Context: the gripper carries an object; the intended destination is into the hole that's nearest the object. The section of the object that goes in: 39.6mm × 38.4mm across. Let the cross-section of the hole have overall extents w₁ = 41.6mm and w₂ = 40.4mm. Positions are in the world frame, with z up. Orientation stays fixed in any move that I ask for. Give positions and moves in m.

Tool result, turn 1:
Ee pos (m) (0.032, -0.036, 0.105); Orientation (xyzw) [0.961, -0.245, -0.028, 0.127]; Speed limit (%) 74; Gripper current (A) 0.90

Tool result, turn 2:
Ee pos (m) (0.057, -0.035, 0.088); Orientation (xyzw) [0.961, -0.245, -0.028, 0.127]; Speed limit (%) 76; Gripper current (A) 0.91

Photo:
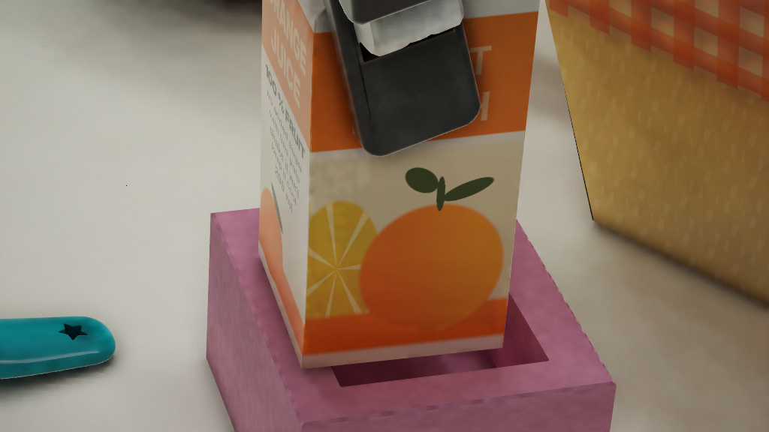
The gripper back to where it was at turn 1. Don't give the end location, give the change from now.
(-0.025, -0.001, 0.017)
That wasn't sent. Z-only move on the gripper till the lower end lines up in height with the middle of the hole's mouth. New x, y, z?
(0.057, -0.035, 0.087)
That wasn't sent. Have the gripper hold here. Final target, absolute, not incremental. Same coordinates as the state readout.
(0.057, -0.035, 0.088)
